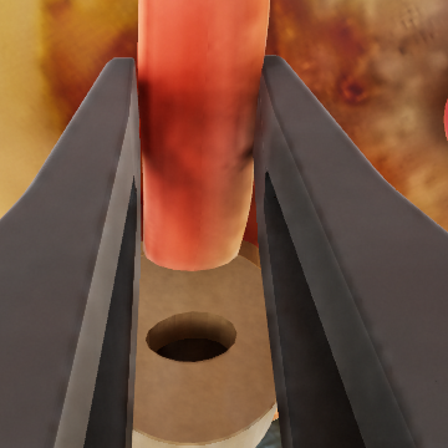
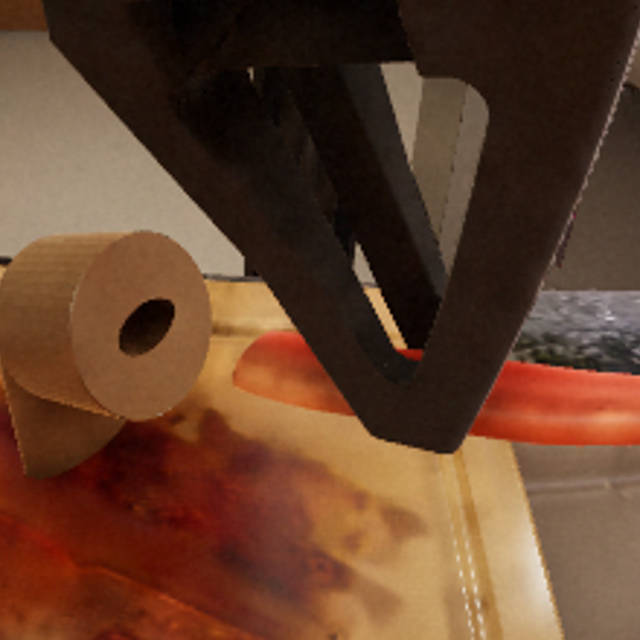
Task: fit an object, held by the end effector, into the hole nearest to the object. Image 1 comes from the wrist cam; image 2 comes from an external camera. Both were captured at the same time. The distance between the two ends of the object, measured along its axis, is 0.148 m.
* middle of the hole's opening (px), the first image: (191, 336)
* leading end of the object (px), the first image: (195, 253)
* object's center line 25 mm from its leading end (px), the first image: (198, 164)
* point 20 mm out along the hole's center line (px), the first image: (193, 295)
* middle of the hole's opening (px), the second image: (147, 326)
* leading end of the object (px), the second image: (250, 359)
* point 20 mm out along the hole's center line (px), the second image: (220, 333)
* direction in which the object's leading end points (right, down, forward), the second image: [-0.77, 0.01, 0.63]
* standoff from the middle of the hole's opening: 25.9 mm
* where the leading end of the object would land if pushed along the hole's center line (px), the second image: (154, 348)
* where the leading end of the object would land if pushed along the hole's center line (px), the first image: (192, 310)

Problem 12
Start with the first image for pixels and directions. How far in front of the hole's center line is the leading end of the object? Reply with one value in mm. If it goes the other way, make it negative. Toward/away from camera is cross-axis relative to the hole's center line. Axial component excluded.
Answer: -5.1

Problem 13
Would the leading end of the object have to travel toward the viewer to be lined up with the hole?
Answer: yes

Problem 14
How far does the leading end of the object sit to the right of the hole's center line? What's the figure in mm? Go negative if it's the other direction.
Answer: +0.1

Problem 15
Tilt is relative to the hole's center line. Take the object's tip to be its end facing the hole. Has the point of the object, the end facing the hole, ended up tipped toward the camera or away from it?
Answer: Toward the camera

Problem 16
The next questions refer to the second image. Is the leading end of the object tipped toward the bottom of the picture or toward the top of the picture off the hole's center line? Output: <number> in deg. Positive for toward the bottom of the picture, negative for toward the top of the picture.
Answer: -4

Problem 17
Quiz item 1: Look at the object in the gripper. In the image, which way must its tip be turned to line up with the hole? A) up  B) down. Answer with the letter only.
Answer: B
